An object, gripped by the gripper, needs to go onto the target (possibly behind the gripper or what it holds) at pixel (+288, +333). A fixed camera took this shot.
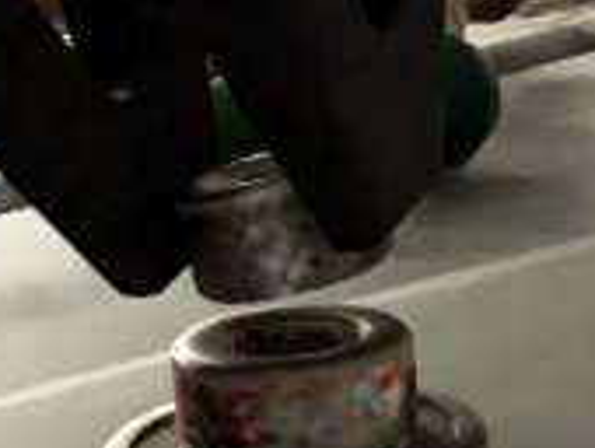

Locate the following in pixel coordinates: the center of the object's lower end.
(296, 275)
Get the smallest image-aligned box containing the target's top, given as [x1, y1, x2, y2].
[167, 300, 412, 369]
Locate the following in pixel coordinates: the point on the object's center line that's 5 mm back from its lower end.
(281, 214)
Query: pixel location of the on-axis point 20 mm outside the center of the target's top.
(267, 81)
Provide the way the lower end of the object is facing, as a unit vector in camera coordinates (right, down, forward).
[0.28, 0.95, 0.17]
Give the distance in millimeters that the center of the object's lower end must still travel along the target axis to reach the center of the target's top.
4.2 mm
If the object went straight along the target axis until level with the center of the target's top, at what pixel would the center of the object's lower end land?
(301, 326)
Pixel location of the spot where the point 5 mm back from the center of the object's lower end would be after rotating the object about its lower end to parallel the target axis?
(291, 213)
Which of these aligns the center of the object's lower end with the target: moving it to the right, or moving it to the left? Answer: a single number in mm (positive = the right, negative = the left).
-1.0
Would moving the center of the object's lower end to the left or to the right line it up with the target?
Left
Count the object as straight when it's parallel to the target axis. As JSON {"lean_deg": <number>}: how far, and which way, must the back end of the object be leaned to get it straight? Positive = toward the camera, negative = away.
{"lean_deg": 2}
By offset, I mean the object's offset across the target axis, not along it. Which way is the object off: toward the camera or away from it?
Away from the camera, 1.7 mm.
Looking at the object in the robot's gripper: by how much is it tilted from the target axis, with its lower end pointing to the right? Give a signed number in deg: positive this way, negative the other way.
+9
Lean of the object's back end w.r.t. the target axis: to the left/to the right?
Left
